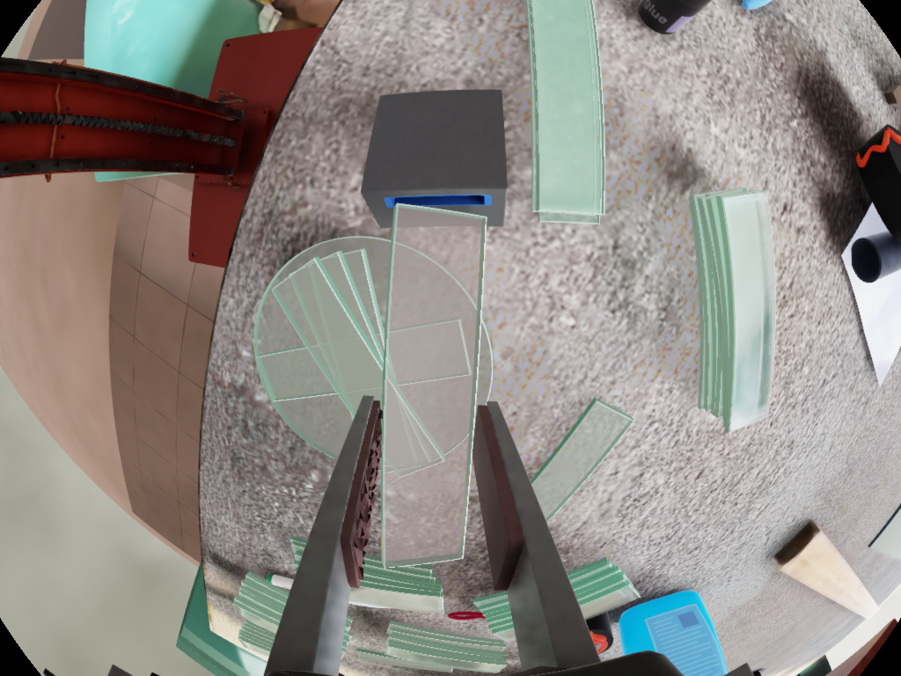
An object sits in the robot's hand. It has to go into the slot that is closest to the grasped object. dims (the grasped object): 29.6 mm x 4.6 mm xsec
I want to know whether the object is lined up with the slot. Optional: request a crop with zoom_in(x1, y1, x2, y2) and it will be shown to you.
zoom_in(250, 90, 670, 510)
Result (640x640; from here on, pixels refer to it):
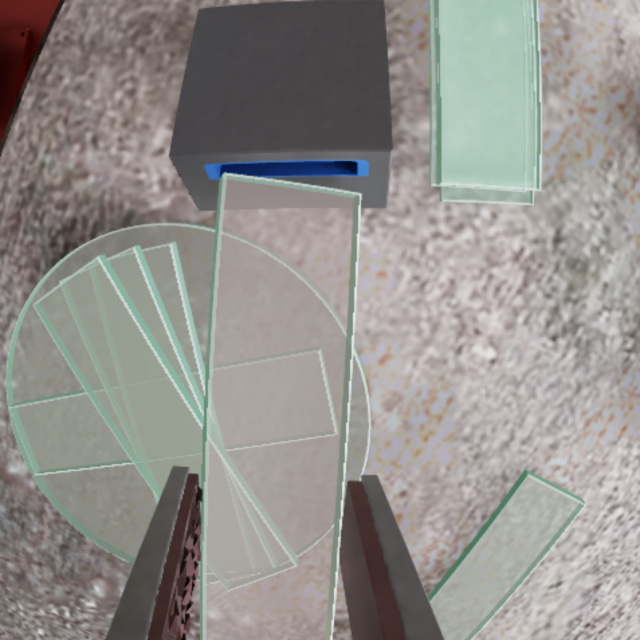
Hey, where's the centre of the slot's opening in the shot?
[285, 168]
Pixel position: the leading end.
[292, 184]
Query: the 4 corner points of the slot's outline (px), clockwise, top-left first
[213, 164], [357, 161], [357, 175], [219, 178]
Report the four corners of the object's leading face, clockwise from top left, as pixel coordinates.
[223, 171], [362, 192], [353, 198], [219, 178]
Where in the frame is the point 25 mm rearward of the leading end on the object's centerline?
[284, 303]
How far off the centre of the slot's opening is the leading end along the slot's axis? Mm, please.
5.1 mm
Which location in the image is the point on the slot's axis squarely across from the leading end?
[284, 189]
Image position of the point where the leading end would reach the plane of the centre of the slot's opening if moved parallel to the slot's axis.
[293, 164]
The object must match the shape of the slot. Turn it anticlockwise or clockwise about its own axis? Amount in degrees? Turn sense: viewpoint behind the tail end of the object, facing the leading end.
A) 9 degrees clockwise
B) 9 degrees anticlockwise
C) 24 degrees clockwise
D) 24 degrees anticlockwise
D
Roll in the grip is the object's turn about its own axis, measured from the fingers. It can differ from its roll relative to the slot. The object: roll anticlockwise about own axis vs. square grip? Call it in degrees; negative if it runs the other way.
-15
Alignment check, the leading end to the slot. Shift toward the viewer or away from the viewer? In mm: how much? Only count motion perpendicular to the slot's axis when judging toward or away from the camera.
1.9 mm away
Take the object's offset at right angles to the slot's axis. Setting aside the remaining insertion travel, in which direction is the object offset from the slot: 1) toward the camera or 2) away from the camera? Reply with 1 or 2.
1
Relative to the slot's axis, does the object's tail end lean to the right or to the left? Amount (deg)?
1 degree left
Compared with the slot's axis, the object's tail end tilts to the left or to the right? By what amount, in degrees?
1 degree left
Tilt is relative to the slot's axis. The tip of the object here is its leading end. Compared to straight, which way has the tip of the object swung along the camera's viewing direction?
Toward the camera
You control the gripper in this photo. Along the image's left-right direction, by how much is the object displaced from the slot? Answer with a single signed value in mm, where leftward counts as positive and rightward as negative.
-1.5 mm
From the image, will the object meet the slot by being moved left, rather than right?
Yes
